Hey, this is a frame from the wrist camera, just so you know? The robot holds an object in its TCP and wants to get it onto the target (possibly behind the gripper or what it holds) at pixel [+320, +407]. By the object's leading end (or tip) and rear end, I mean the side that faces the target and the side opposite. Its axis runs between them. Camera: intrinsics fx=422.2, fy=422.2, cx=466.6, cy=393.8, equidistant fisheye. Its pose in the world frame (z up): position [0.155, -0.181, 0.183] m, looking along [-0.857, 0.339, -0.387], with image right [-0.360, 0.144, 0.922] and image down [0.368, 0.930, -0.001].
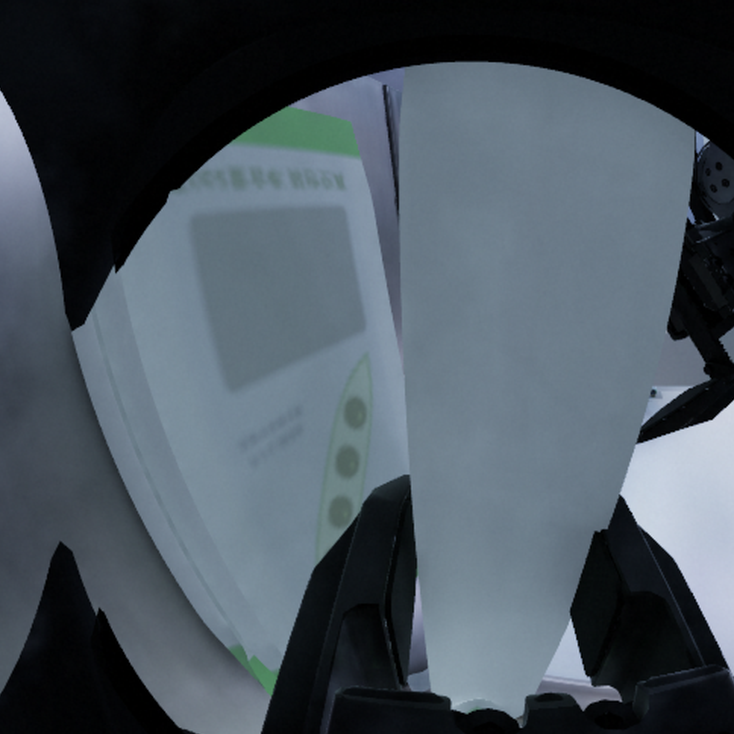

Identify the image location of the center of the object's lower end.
[436, 409]
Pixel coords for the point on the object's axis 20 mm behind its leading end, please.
[499, 410]
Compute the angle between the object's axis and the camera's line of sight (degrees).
87
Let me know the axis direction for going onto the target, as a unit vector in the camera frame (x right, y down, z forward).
[-0.92, 0.00, 0.39]
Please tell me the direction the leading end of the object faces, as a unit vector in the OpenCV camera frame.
[-1.00, -0.03, -0.01]
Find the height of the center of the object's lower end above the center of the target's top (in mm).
56.1
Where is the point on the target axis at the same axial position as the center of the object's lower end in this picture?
[446, 409]
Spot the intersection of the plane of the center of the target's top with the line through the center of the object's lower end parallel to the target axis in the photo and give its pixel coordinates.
[308, 406]
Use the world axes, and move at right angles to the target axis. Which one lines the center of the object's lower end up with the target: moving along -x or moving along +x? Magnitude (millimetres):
6.6 mm -x
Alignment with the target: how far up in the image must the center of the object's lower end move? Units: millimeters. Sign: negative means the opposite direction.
-0.1
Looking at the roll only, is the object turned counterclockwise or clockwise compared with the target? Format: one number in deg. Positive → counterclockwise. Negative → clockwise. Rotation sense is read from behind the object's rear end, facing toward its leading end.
+9
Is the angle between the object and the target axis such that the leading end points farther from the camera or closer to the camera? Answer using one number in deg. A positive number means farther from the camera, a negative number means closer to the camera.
-24
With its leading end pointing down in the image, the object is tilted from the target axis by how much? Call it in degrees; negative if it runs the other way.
-1
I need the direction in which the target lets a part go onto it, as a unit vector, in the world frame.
[0.00, 0.00, -1.00]
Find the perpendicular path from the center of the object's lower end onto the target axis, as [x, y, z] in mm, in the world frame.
[-6.6, 3.0, 0.0]
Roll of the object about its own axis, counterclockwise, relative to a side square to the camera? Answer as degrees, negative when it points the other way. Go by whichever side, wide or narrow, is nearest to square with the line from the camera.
+33
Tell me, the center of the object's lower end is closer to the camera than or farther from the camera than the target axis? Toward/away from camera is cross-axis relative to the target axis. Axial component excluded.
Closer
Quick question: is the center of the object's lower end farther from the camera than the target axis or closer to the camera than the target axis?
Closer
